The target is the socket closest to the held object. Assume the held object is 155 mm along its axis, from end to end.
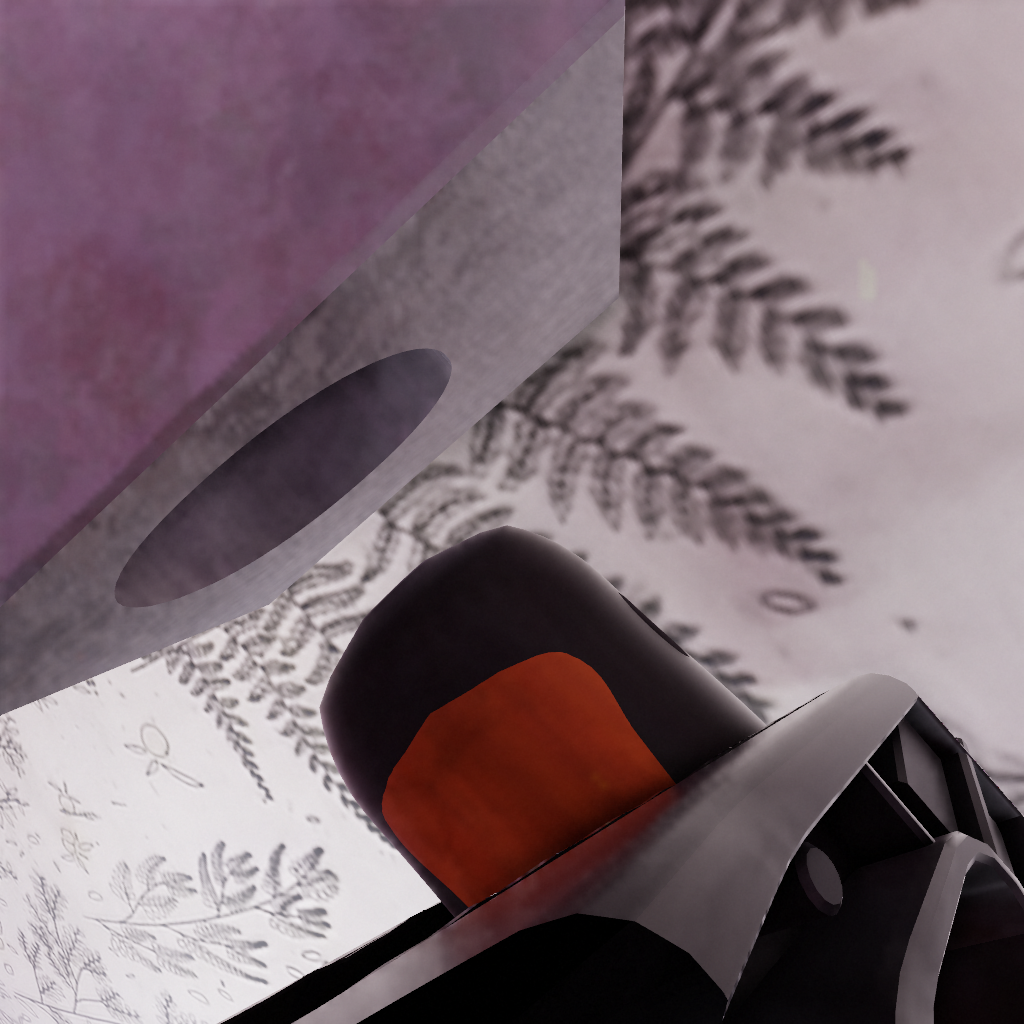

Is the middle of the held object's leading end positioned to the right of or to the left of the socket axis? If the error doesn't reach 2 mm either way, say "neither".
neither
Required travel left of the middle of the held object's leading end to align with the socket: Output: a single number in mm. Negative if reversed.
0.2
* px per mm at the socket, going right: 15.0
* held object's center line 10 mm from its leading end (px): [495, 693]
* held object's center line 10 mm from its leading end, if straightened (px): [486, 701]
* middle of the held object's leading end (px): [394, 590]
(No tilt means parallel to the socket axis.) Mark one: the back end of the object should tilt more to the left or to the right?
left
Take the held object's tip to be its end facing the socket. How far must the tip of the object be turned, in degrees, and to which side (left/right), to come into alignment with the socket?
5 degrees, right
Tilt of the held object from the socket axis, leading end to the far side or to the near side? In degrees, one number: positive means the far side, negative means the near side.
-1
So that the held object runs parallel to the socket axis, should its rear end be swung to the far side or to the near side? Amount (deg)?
near side, 1 degree
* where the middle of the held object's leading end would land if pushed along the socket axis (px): [307, 484]
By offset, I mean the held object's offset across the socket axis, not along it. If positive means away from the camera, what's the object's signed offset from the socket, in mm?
+1.7 mm
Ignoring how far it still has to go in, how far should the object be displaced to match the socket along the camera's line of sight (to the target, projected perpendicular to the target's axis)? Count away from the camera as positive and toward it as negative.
-1.7 mm
